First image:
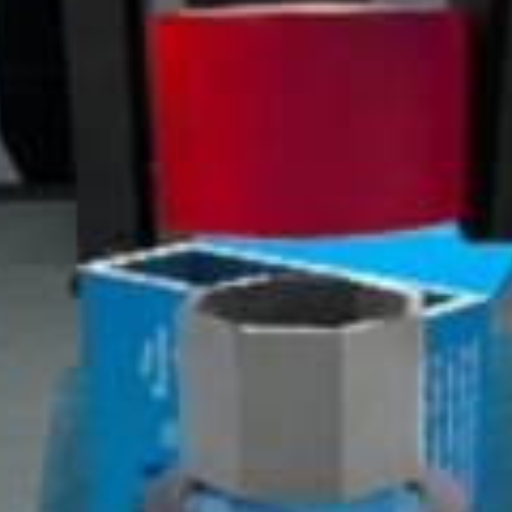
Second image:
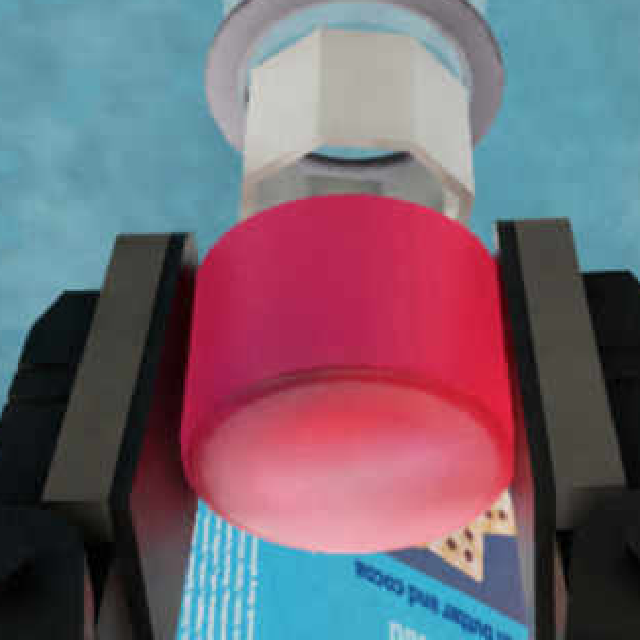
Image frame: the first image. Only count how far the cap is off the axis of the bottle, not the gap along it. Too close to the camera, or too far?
Too far.

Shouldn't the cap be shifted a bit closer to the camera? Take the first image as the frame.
Yes

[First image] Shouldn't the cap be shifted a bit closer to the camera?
Yes
